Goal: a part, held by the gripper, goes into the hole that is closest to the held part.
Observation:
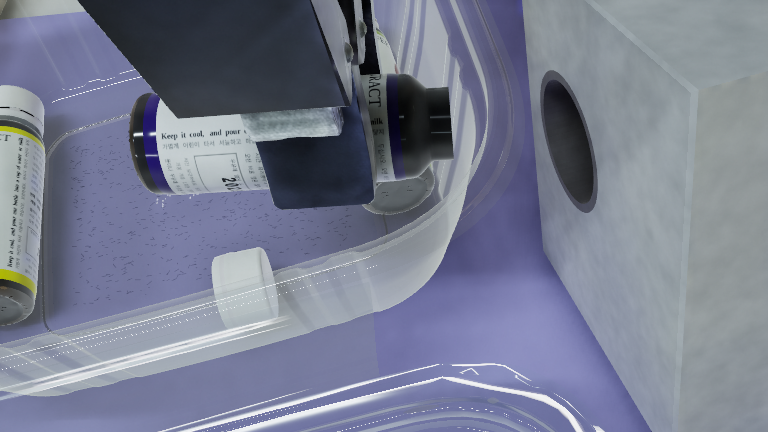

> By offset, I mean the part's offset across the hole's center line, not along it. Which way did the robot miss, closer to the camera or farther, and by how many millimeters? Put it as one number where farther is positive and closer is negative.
-5 mm
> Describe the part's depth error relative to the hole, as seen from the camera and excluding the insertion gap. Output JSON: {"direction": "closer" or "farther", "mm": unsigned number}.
{"direction": "closer", "mm": 5}
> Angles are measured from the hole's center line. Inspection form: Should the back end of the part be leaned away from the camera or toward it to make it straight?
The back end should be leaned 8° toward the camera.
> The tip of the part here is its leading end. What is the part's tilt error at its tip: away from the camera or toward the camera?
The tip is off by 8° toward the camera.
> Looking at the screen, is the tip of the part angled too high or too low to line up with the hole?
Too low
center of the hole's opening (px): [567, 142]
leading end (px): [451, 123]
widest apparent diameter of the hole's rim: 128 px
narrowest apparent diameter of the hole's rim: 38 px
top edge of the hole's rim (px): [550, 79]
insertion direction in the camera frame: [0.96, -0.27, 0.05]
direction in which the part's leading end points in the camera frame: [0.99, -0.06, -0.08]
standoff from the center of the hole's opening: 2.5 cm
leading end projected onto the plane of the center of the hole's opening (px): [561, 93]
